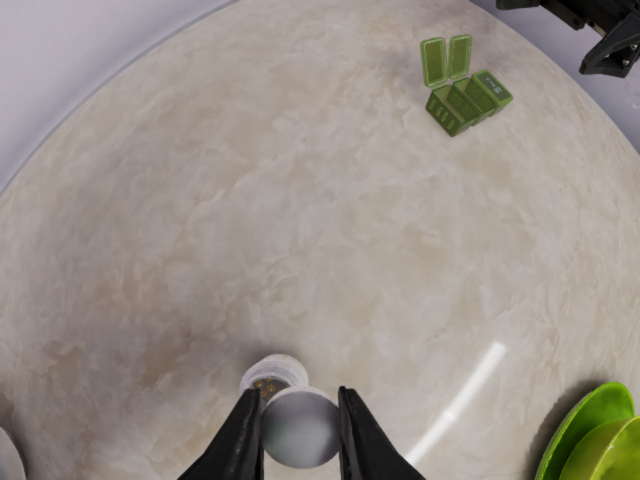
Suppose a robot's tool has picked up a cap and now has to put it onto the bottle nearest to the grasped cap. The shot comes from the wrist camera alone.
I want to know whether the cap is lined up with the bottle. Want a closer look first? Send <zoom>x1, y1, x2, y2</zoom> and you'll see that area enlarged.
<zoom>230, 290, 420, 480</zoom>
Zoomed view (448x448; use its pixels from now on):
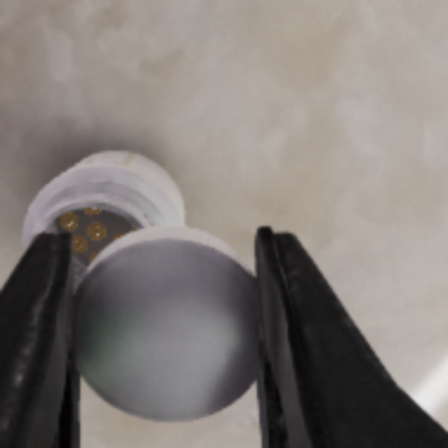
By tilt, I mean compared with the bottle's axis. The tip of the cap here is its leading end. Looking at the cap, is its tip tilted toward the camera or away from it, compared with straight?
away
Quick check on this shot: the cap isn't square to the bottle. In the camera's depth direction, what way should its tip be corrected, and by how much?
Toward the camera, 3°
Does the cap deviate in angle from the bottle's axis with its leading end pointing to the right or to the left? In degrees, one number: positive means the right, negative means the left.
0
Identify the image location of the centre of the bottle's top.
(92, 264)
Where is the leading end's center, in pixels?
(169, 312)
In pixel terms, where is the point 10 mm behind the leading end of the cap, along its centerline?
(169, 329)
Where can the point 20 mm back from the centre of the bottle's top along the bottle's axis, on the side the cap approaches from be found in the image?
(77, 293)
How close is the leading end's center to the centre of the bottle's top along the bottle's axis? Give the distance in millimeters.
20.7 mm
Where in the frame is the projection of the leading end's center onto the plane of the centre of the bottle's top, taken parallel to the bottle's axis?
(171, 279)
